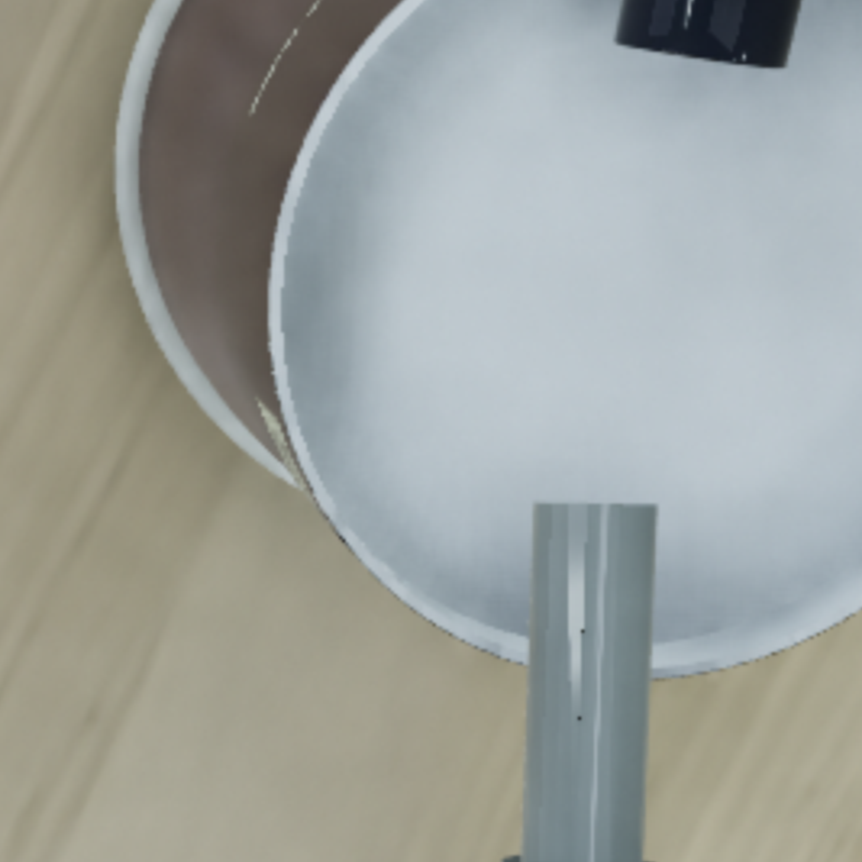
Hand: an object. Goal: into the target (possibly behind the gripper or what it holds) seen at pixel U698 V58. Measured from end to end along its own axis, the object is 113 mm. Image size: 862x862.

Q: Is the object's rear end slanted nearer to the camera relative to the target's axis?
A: yes
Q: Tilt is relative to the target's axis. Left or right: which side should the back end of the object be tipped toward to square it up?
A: Left
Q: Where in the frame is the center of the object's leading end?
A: [595, 503]
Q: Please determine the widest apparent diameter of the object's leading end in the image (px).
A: 124 px
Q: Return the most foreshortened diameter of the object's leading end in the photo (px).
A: 0 px
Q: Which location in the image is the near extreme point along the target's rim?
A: [698, 58]
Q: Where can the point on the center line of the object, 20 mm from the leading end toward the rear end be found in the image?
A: [584, 775]
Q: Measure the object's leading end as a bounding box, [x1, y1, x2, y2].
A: [533, 502, 657, 504]
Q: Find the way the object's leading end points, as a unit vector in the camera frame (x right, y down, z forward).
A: [0.02, -1.00, -0.09]
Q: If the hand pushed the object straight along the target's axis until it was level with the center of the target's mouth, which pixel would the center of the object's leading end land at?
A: [687, 57]
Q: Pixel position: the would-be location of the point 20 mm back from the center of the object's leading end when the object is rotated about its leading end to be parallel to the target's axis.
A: [541, 759]
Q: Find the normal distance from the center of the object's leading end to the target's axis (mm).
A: 8 mm
